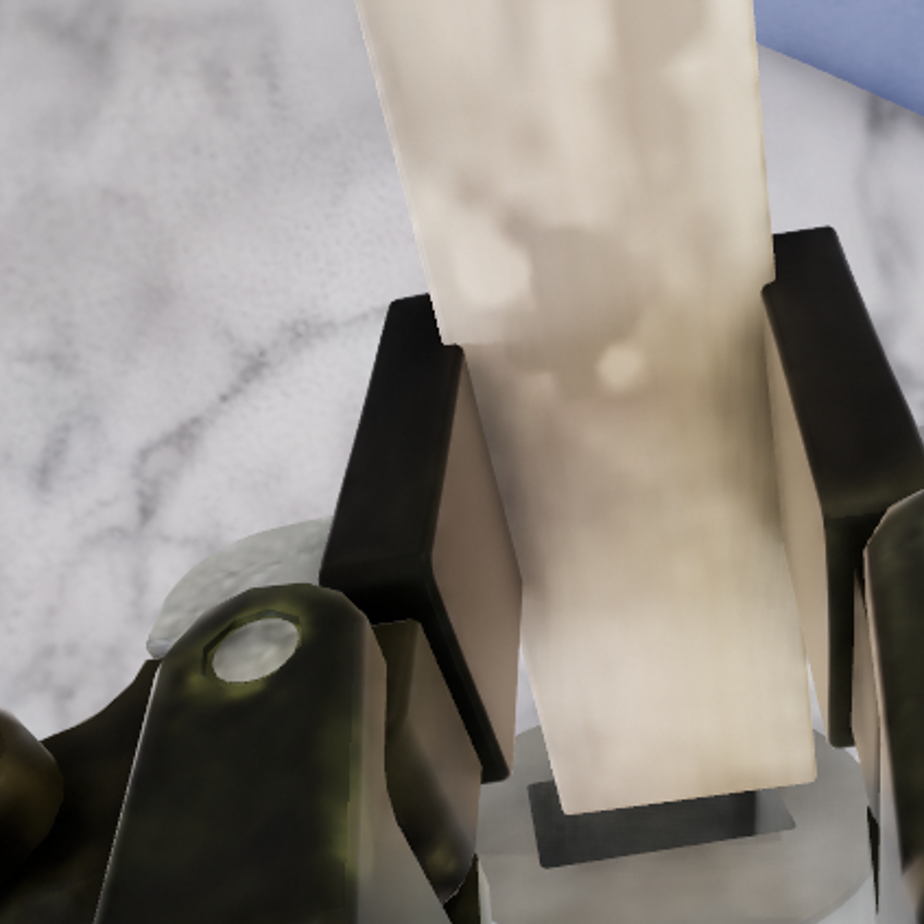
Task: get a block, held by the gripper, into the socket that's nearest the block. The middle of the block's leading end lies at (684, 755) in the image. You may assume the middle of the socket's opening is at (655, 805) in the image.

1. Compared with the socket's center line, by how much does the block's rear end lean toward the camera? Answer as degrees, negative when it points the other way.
7
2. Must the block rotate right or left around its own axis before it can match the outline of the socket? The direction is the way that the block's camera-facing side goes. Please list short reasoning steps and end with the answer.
Across its leading end, its midline runs from (565, 771) to (806, 738)
Matched to the socket, that would run from (566, 784) to (801, 726)
So it's rolled about 10° left
Answer: Right
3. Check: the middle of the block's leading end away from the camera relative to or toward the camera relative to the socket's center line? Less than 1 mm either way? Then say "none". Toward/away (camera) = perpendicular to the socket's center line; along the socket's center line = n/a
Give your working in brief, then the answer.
Leading end at (684, 755), socket at (655, 805)
Gap along the axis ≈ 7.0 mm
Pushed straight in, it lands at (687, 811)
Its miss has a component of 8.0 px toward the camera
Scale that way ≈ 5.27 px/mm
Offset = 8.0 / 5.27 = 1.5 mm
Answer: Toward
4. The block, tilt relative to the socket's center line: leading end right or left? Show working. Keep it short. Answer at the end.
Leading end at (684, 755)
50 mm back along its center line: (601, 260)
If it were straight, that would be at (658, 240)
The difference has a component of 57.0 px left
At about 12.4 px/mm, that's 57.0 / 12.4 = 4.6 mm
Its rear end leans asin(4.6 / 50) = 5° that way, so its leading end points right
Answer: Right
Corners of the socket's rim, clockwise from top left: (526, 784), (755, 749), (798, 828), (540, 869)
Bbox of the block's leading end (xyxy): [563, 697, 818, 818]
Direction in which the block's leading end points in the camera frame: [0.17, 0.82, 0.55]
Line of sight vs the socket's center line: 56°
